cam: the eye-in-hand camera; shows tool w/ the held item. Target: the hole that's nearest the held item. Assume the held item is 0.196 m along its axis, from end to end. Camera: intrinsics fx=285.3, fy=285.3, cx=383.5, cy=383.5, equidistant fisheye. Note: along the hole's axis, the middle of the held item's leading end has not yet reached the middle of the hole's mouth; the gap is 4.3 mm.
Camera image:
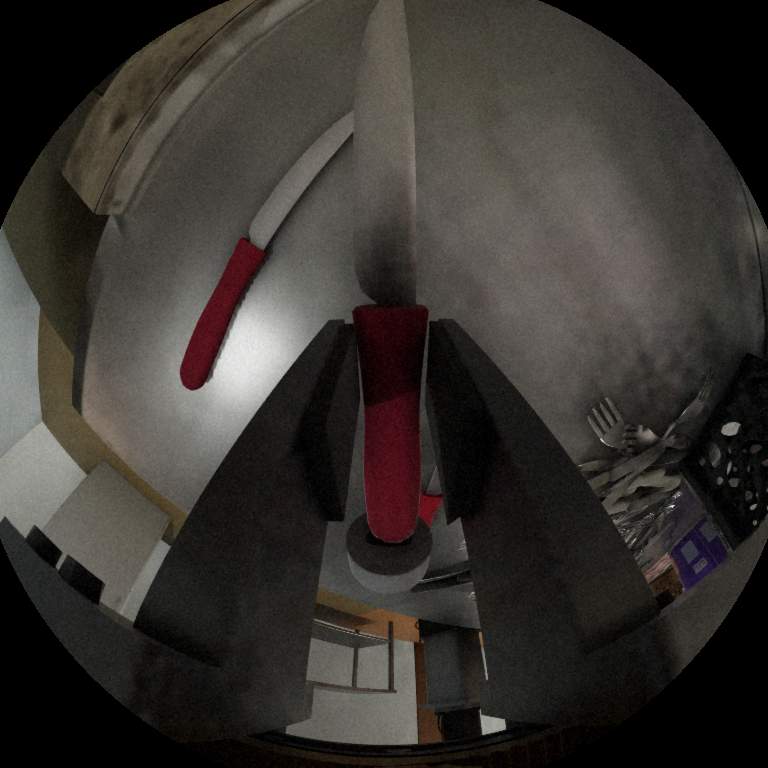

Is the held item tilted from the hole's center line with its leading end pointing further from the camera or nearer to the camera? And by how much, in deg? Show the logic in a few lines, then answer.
If it were straight, the held item would be seen about 34° from end-on
It's seen about 29° from end-on
Its back end leans 34 - 29 = 5° nearer to the camera, so its leading end points further from the camera
Answer: Further, 5°
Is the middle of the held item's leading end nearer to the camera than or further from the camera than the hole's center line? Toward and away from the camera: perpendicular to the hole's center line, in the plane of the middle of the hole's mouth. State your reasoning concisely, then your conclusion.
Leading end at (392, 538), hole at (389, 538)
Gap along the axis ≈ 4.3 mm
Pushed straight in, it lands at (392, 543)
Its miss has a component of 4.6 px nearer to the camera
Scale that way ≈ 1.73 px/mm
Offset = 4.6 / 1.73 = 2.7 mm
Answer: Nearer
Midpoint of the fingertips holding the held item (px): (391, 362)
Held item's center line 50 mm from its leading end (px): (392, 462)
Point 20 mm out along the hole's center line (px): (389, 512)
